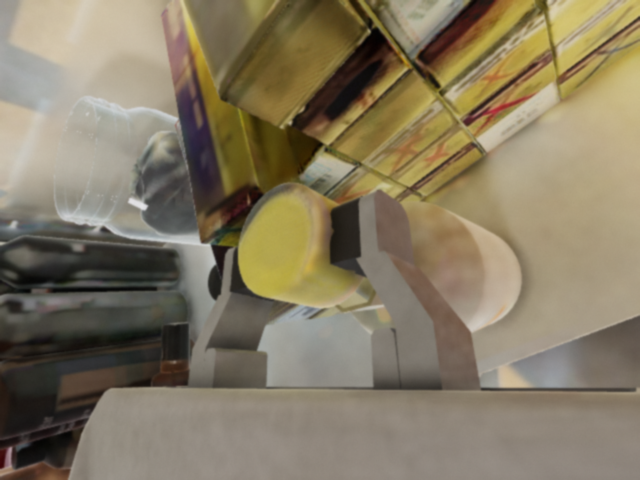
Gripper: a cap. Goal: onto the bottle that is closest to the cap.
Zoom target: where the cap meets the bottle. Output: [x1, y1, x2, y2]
[240, 170, 430, 360]
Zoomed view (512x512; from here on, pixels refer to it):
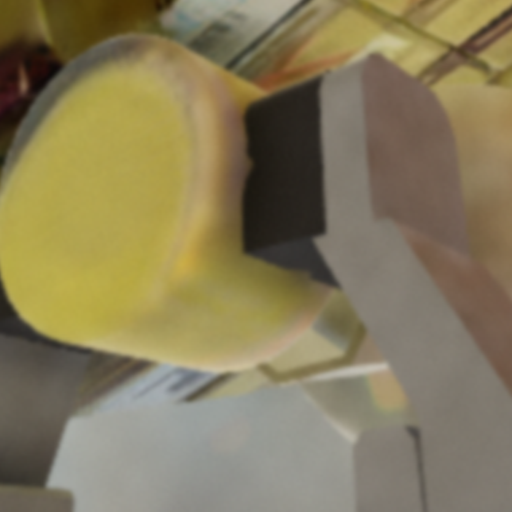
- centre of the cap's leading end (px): (238, 235)
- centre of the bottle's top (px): (289, 273)
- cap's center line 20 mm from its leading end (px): (122, 192)
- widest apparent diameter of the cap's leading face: 275 px
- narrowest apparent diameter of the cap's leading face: 206 px
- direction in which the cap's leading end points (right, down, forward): [0.64, 0.27, 0.72]
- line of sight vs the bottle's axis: 34 degrees
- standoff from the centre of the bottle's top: 7.2 mm
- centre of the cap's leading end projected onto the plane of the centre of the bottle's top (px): (272, 238)

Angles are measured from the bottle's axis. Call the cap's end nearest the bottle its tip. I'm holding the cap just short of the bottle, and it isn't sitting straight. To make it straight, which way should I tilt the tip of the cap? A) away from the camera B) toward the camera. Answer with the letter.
A

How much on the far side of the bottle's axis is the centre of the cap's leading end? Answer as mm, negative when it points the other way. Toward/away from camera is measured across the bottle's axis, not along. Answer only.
3.0

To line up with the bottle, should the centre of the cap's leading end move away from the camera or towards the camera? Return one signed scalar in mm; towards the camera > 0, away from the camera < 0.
3.0

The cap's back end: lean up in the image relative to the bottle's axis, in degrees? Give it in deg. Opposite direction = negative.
10
